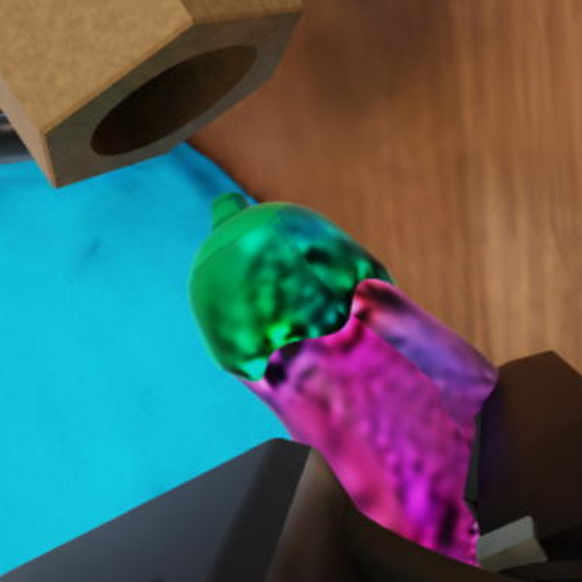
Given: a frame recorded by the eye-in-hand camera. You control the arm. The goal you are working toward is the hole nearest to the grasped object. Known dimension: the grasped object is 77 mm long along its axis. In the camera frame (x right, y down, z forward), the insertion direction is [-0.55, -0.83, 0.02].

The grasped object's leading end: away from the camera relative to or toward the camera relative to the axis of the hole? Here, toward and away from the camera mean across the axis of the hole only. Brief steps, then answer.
Leading end at (220, 195), hole at (177, 101)
Gap along the axis ≈ 16.9 mm
Pushed straight in, it lands at (157, 100)
Its miss has a component of 11.0 px toward the camera
Scale that way ≈ 2.09 px/mm
Offset = 11.0 / 2.09 = 5.3 mm
=> toward
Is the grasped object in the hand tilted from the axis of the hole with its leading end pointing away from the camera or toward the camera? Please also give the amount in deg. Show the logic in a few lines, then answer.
If it were straight, the grasped object would be seen about 80° from end-on
It's seen about 81° from end-on
Its rear end leans 81 - 80 = 1° away from the camera, so its leading end points toward the camera
=> 1° toward
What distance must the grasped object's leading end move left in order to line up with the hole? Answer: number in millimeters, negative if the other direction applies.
-2.4
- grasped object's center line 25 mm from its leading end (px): (314, 336)
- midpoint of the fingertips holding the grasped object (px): (425, 462)
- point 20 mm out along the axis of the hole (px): (248, 208)
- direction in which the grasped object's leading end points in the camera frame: [-0.55, -0.83, 0.01]
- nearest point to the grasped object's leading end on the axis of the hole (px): (237, 192)
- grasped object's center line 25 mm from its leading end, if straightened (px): (314, 337)
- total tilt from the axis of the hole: 1°
